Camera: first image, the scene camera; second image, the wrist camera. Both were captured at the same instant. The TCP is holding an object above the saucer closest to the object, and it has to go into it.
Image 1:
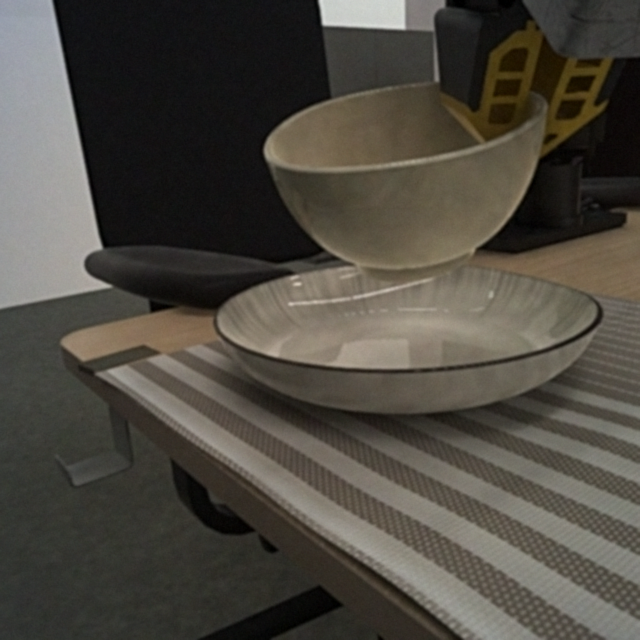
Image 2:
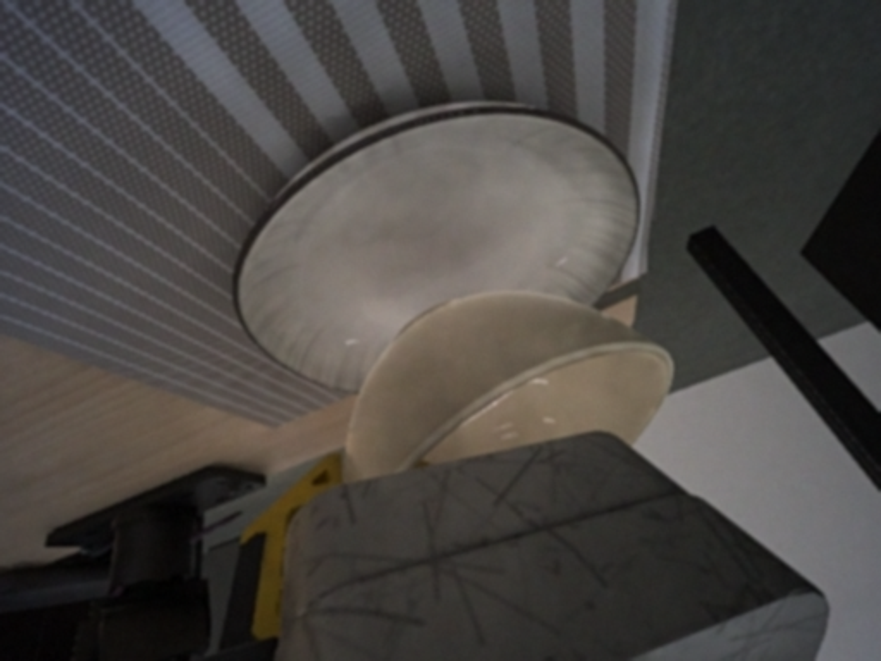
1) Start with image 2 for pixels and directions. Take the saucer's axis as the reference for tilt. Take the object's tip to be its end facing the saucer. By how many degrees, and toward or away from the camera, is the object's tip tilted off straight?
10 degrees, away from the camera.
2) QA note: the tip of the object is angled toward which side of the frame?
Left
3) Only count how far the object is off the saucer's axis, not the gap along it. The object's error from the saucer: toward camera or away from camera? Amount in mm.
Away from camera, 1.6 mm.
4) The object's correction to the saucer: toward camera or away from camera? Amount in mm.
Toward camera, 1.6 mm.
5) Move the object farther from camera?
No
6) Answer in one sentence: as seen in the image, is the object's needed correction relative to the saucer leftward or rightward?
Its needed correction is rightward.
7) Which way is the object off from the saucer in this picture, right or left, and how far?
Left, 9.5 mm
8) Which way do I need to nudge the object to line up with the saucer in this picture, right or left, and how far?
Right, 9.5 mm
